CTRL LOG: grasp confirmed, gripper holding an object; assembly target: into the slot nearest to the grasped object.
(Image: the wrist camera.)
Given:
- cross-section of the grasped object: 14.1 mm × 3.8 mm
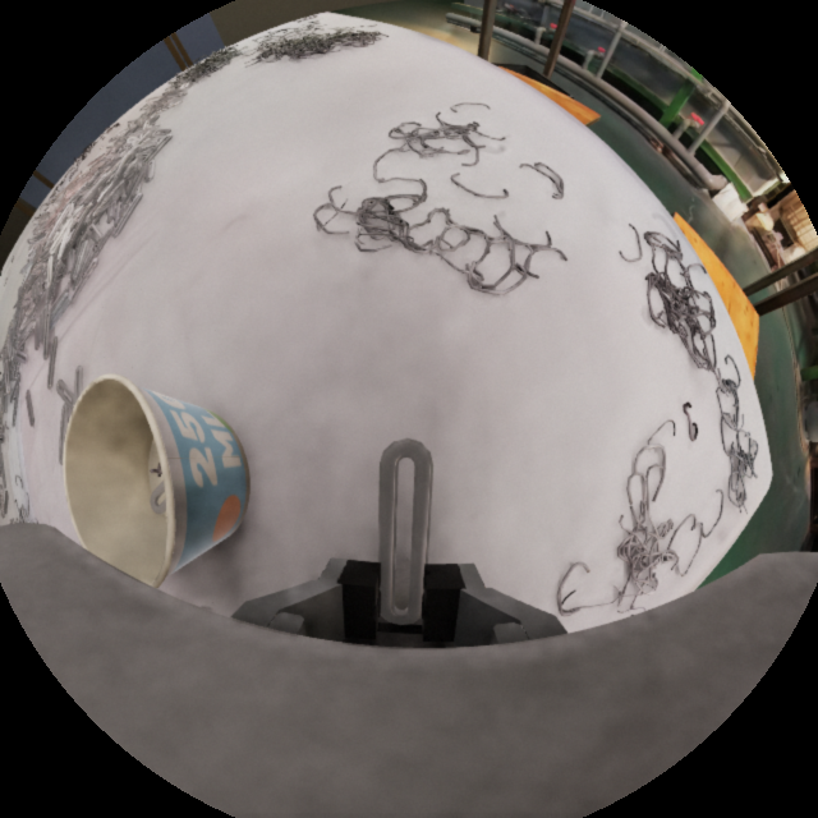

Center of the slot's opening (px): [400, 628]
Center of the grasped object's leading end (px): [400, 623]
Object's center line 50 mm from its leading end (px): [406, 475]
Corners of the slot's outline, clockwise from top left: [375, 622], [425, 625], [425, 634], [373, 631]
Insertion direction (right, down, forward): [-0.04, 0.99, -0.10]
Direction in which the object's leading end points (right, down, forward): [-0.04, 1.00, 0.01]
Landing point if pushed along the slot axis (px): [400, 623]
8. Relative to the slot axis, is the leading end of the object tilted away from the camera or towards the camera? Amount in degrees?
Away, 6°
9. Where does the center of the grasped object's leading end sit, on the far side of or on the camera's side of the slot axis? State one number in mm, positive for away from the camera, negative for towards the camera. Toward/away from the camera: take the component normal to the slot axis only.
2.7
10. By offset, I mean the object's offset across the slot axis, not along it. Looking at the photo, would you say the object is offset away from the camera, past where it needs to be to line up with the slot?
Yes
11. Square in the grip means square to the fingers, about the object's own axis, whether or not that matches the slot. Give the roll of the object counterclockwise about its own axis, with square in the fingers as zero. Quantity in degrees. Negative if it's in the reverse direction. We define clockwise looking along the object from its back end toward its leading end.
-1
